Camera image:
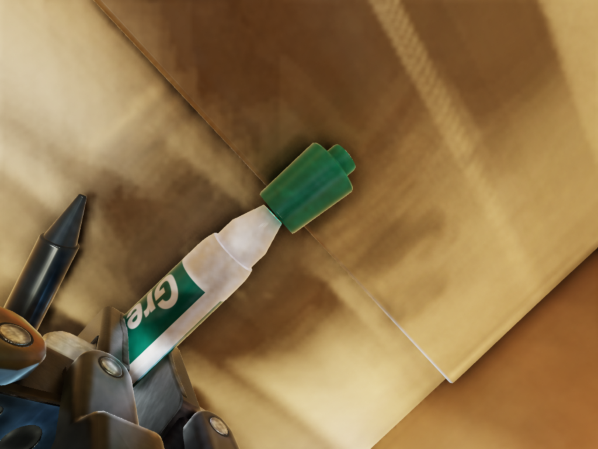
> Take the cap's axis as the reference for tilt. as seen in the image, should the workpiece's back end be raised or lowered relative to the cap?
it should be raised.
